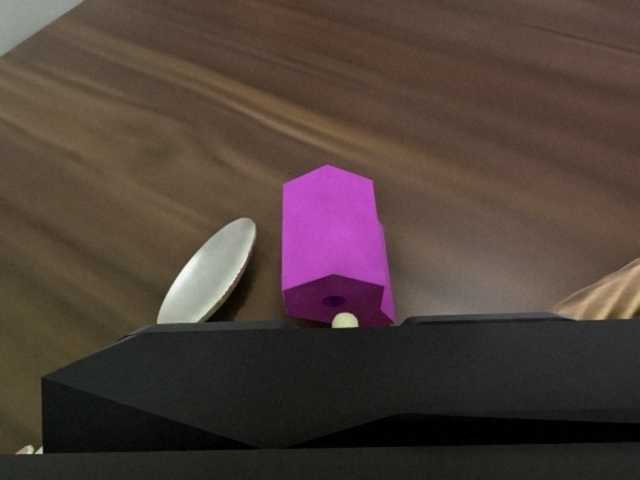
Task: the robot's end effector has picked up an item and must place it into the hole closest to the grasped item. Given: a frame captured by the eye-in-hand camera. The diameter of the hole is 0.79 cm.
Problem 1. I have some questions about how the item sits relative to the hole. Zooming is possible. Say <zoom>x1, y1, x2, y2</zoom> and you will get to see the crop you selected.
<zoom>300, 230, 400, 330</zoom>
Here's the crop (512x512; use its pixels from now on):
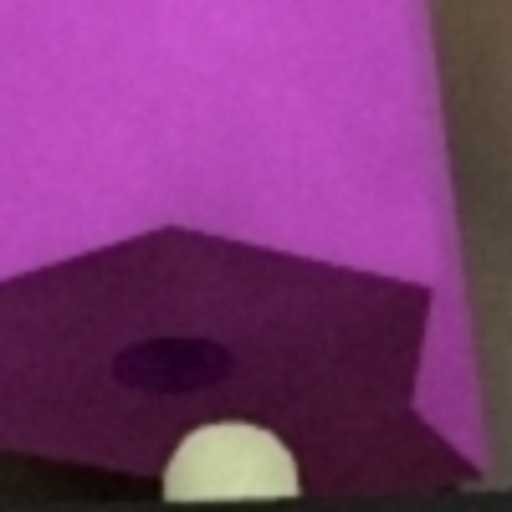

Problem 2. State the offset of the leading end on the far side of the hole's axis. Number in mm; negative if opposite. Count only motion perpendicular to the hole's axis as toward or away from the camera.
-8.7

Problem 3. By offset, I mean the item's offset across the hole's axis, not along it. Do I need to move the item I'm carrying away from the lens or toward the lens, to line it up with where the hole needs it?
I need to move it away from the lens.

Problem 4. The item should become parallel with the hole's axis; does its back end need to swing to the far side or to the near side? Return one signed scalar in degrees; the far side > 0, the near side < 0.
7

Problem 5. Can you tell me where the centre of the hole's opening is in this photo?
[172, 365]

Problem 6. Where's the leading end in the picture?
[229, 441]

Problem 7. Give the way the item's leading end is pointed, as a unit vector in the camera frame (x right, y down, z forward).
[0.00, -0.76, 0.65]

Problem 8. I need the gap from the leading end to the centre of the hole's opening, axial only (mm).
9.2

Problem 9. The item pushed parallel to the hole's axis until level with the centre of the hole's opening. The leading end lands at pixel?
[219, 296]
